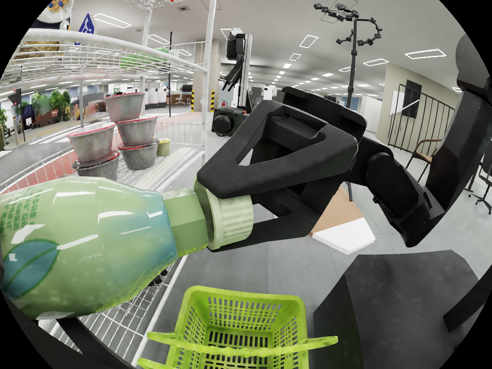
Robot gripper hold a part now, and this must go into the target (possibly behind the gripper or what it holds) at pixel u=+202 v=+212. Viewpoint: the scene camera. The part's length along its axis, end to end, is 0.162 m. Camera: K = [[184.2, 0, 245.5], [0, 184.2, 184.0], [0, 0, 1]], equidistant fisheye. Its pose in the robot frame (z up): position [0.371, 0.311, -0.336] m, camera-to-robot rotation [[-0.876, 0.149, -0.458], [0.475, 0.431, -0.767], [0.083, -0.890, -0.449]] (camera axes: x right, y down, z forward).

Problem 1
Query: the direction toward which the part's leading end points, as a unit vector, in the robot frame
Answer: [-1.00, -0.08, 0.00]
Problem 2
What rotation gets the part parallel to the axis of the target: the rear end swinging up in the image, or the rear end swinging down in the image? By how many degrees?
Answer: 3 degrees up
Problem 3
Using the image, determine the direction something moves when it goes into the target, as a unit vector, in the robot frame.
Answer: [-1.00, 0.00, 0.00]
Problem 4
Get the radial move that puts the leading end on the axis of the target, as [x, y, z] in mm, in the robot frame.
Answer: [0.0, -0.3, 2.4]
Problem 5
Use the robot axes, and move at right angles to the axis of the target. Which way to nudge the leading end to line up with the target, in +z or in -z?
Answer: +z
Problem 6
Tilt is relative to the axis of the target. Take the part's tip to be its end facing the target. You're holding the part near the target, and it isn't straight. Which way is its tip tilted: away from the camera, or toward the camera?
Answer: away
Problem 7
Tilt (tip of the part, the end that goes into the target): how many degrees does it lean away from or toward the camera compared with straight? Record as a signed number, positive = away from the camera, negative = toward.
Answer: 4°
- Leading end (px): (196, 218)
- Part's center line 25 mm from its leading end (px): (137, 233)
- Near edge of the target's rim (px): (211, 209)
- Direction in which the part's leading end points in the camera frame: [0.84, -0.18, 0.52]
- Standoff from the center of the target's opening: 3.2 mm
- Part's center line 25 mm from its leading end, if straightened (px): (137, 230)
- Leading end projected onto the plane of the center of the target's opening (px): (203, 217)
